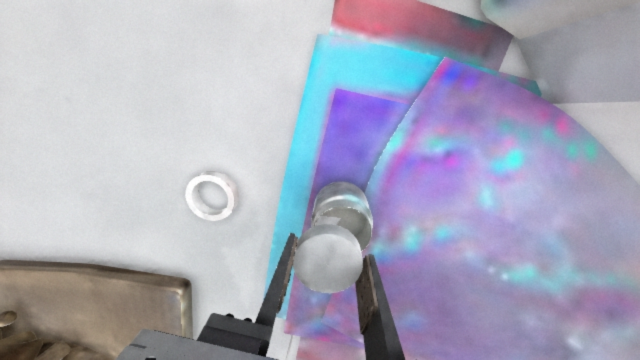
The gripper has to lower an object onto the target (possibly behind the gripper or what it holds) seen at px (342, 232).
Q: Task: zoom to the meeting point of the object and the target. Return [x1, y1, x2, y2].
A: [240, 180, 400, 340]
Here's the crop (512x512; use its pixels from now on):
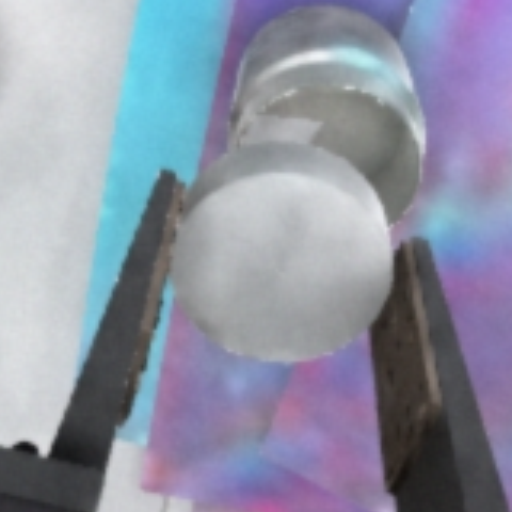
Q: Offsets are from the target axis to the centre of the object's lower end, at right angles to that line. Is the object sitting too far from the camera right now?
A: Yes
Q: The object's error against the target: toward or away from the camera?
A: Away
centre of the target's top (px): (327, 169)
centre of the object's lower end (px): (280, 232)
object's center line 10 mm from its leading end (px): (280, 258)
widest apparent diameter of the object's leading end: 209 px
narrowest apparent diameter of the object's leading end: 178 px
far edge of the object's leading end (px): (281, 318)
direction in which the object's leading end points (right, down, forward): [0.03, -0.32, 0.95]
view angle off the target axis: 30°
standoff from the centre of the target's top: 6 mm
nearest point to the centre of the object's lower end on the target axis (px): (327, 182)
